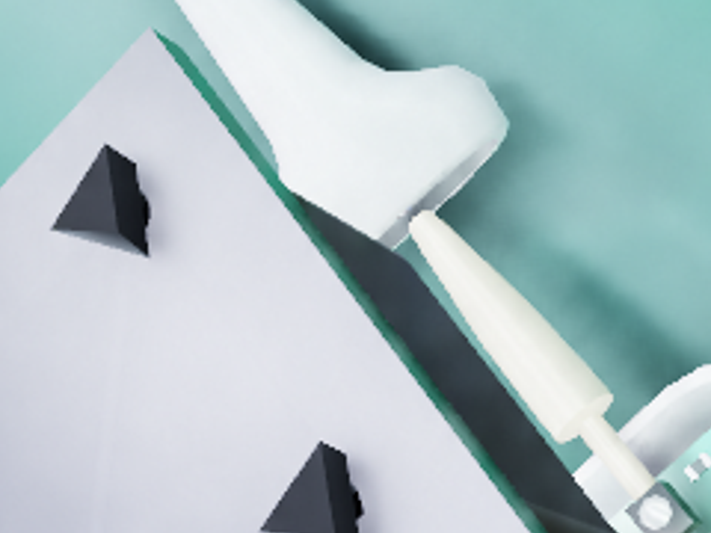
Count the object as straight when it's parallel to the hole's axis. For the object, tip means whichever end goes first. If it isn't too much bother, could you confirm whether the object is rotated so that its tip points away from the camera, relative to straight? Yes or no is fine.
Yes
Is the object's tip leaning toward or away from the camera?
It's leaning away from the camera.
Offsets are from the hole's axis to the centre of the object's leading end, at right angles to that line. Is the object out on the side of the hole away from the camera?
No
